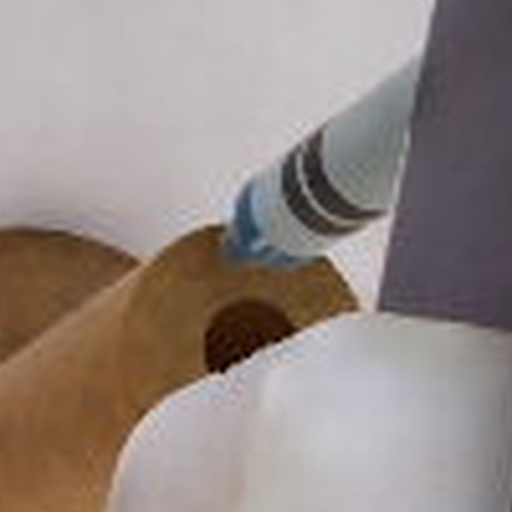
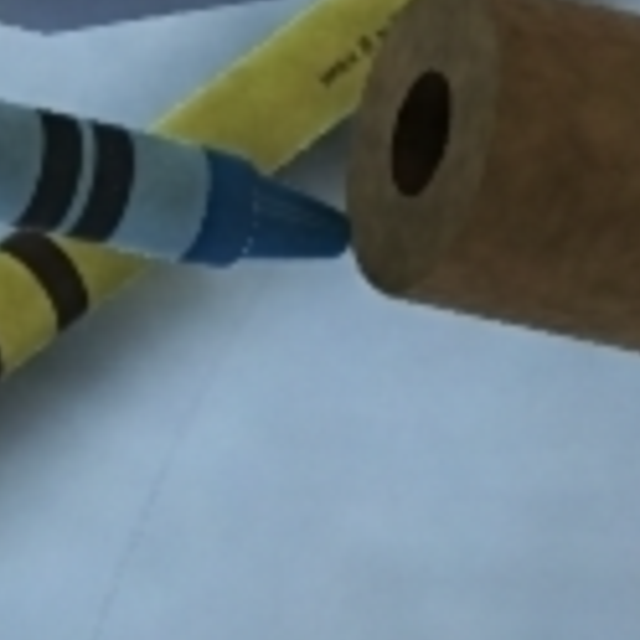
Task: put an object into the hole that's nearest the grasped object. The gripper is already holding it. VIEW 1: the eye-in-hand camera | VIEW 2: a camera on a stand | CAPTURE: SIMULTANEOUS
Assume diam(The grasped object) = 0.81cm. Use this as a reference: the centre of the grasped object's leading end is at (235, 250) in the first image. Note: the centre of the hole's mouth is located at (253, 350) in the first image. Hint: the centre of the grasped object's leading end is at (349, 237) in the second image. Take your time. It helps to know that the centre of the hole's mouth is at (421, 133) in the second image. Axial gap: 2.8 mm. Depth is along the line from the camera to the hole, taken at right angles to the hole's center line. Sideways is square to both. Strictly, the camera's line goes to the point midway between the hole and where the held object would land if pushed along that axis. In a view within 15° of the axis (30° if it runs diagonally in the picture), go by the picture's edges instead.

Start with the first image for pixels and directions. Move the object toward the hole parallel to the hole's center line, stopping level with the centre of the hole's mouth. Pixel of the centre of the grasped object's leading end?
(221, 258)
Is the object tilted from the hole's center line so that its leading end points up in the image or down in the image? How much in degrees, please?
Down, 0.3°
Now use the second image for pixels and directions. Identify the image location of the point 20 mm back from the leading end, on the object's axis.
(82, 179)
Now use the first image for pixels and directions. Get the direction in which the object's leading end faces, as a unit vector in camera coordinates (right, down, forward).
[-0.55, 0.36, 0.76]
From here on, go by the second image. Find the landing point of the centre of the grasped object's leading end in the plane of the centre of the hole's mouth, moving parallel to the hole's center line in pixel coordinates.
(385, 246)
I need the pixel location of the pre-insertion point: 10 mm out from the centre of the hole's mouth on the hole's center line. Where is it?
(288, 102)
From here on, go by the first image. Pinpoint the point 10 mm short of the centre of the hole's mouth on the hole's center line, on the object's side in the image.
(305, 322)
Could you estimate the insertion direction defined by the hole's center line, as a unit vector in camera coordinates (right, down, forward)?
[-0.55, 0.36, 0.75]
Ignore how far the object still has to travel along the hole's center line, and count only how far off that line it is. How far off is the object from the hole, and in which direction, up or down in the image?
8 mm up
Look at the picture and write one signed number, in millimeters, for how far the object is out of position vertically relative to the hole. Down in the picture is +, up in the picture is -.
-8 mm
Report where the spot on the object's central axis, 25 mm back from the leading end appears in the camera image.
(372, 156)
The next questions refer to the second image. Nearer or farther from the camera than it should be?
farther
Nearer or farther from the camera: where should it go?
nearer
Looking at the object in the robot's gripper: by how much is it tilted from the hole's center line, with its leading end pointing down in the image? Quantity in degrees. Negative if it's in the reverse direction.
-0.3
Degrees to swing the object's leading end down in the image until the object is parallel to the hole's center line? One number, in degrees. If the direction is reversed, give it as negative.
0.3
